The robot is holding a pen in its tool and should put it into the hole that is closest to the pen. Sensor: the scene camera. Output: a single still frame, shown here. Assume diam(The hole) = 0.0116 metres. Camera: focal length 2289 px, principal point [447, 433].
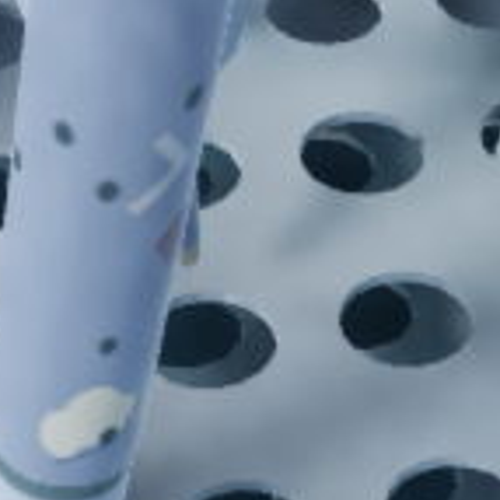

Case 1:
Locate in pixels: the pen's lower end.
[187, 258]
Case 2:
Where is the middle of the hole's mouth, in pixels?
[208, 340]
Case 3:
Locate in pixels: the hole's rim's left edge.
[138, 343]
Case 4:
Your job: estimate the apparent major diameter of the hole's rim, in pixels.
138 px
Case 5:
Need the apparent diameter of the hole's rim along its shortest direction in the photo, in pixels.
95 px
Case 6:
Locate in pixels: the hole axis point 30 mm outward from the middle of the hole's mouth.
[195, 53]
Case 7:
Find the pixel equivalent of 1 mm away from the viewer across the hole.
8.2
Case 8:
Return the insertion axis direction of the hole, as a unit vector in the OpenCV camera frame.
[-0.04, 0.69, 0.72]
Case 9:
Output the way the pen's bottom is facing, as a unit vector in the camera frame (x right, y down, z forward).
[0.22, 0.72, 0.66]
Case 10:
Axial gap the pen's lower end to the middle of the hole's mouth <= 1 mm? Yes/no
no
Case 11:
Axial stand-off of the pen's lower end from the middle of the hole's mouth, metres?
0.0058 m
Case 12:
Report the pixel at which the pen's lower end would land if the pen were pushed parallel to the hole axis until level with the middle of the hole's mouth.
[190, 309]
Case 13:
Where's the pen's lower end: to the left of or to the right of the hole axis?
left
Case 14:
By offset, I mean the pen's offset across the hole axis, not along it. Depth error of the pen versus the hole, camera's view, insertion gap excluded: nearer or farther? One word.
farther
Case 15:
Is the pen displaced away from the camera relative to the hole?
Yes
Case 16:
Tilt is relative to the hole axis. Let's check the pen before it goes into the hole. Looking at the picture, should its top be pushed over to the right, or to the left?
Right
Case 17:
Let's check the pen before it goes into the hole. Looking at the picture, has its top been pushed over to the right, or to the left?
Left
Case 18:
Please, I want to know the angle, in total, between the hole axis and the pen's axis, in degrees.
16 degrees
